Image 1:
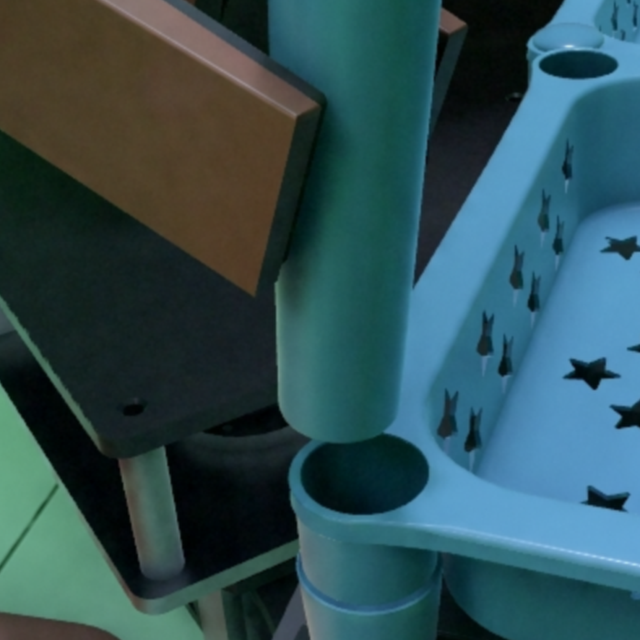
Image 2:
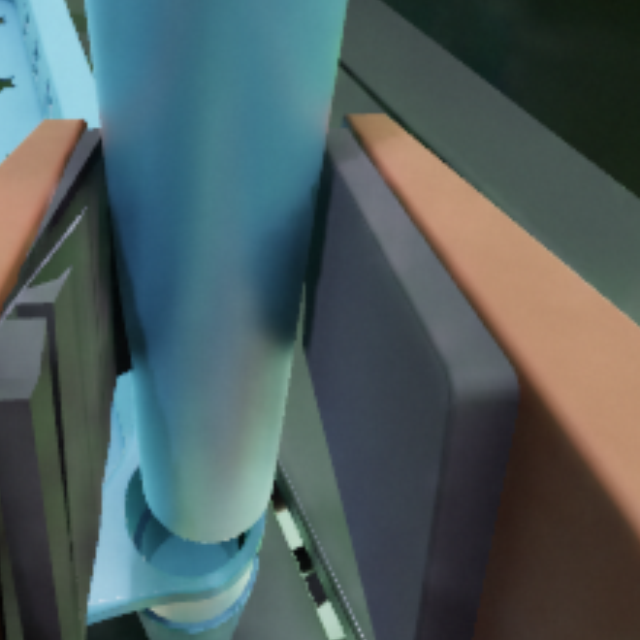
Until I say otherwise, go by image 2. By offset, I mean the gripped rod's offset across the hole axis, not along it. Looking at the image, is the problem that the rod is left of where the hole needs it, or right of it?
It's right of it.

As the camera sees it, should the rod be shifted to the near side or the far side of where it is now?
the far side

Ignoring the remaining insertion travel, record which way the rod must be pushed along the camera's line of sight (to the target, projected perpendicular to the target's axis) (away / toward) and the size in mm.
Away, 2 mm

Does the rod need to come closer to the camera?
No.

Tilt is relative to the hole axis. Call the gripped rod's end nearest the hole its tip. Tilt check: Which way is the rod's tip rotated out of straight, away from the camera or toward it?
The tip is rotated 6° toward the camera.
